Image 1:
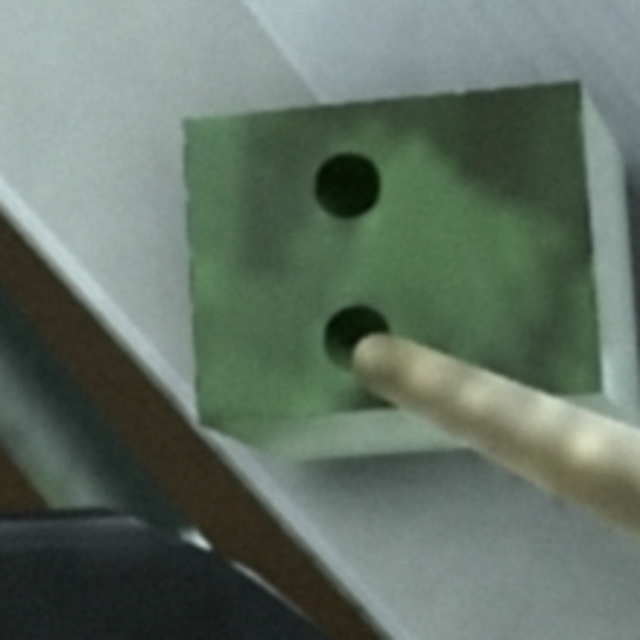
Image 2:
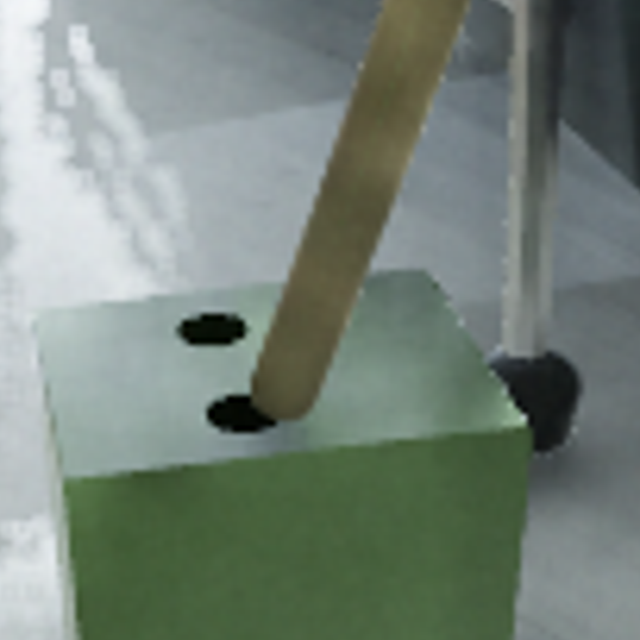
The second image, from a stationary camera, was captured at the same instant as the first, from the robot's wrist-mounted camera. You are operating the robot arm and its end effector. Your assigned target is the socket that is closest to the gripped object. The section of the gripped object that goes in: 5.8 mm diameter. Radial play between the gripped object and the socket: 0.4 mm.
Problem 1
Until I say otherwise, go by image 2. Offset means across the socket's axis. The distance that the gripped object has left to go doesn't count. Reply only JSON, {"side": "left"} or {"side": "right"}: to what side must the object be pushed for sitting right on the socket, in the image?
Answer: {"side": "left"}
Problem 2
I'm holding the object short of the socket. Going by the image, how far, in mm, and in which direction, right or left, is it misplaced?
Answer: 2.8 mm, right
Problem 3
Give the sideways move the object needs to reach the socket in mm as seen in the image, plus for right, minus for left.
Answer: -2.8 mm
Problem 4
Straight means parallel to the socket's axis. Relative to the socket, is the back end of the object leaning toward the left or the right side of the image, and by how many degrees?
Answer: Toward the right side, 18 degrees
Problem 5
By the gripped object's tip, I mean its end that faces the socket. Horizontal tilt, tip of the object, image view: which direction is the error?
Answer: Left
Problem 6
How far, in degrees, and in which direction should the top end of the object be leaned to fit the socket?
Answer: 18° to the left
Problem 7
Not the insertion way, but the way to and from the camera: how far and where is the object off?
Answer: 2.2 mm too close to the camera
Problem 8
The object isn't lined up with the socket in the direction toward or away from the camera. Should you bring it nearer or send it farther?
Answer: Farther
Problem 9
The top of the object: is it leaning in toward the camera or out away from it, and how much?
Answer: In toward the camera, 8 degrees
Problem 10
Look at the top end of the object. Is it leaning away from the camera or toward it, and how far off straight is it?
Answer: Toward the camera, 8 degrees
